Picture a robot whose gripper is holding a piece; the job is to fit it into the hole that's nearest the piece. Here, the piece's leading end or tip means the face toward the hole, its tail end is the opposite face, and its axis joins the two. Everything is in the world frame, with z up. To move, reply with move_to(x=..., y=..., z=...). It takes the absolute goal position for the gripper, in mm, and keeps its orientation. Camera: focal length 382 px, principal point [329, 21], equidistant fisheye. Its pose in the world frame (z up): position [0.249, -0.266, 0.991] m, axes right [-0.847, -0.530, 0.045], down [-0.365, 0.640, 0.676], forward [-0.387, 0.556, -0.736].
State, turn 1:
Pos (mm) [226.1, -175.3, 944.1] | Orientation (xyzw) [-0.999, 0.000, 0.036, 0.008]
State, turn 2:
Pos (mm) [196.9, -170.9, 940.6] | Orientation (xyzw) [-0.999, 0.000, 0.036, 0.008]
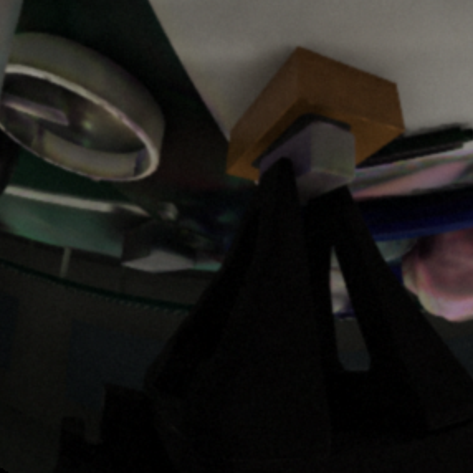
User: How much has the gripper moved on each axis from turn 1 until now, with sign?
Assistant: [-29.2, 4.4, -3.5]
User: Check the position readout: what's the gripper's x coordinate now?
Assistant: 196.9 mm
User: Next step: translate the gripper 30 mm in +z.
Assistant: move_to(x=196.9, y=-170.9, z=970.6)
